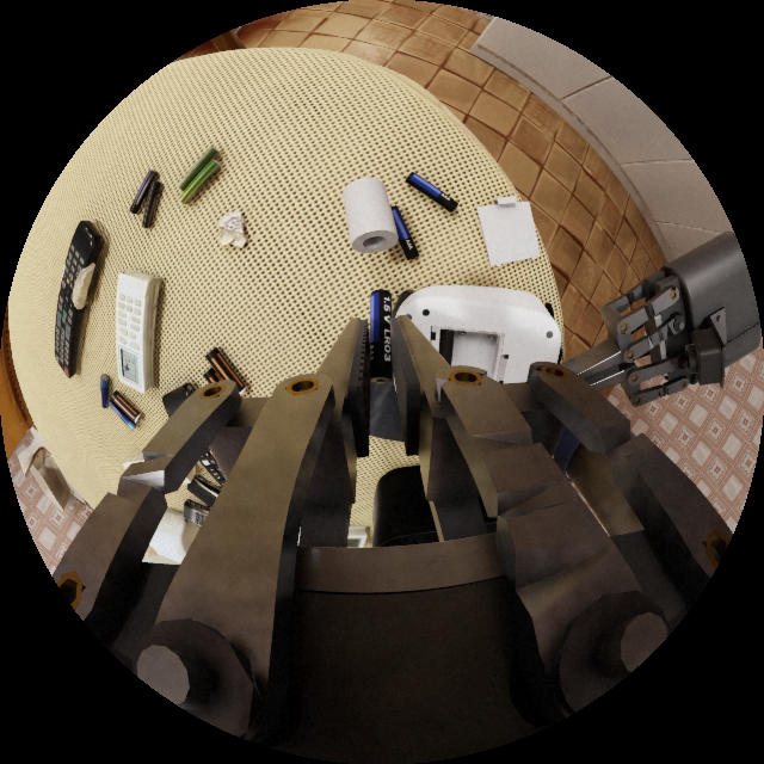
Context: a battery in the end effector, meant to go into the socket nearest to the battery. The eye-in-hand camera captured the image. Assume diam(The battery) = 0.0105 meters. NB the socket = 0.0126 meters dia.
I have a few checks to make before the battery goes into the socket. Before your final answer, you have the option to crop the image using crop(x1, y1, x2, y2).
crop(320, 210, 500, 390)
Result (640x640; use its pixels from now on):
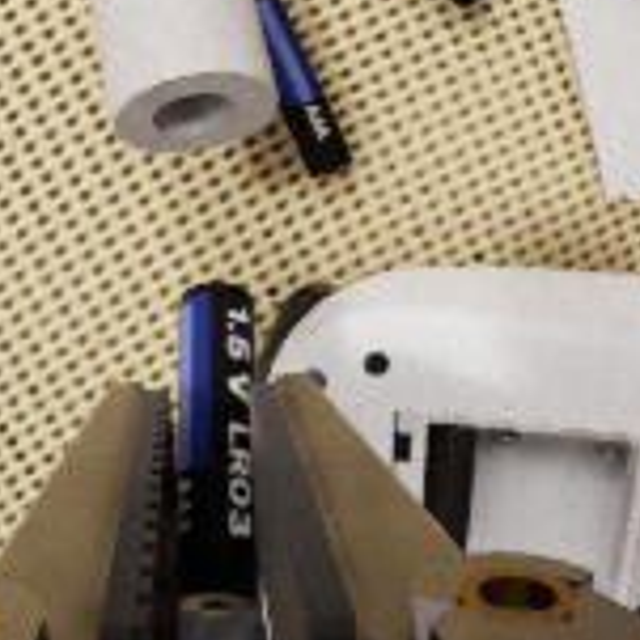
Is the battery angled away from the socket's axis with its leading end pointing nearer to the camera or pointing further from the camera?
Further
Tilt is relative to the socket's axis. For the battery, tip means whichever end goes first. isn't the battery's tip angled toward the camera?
no
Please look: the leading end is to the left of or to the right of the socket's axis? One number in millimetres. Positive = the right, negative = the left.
-2.3
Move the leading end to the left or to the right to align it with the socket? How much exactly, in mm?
2.3 mm right
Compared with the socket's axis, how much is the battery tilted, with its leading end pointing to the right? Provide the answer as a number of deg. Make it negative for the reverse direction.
9
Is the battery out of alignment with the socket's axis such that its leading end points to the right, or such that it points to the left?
Right
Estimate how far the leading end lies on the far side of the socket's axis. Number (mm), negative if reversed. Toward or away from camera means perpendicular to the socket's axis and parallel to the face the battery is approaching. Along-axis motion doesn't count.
-0.6
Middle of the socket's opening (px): (195, 115)
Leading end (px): (216, 298)
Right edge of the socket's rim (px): (238, 107)
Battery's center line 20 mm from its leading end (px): (216, 429)
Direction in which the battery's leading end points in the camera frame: [0.00, -0.97, 0.23]
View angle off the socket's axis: 61°
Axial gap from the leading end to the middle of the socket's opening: 29.5 mm
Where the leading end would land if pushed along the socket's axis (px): (180, 116)
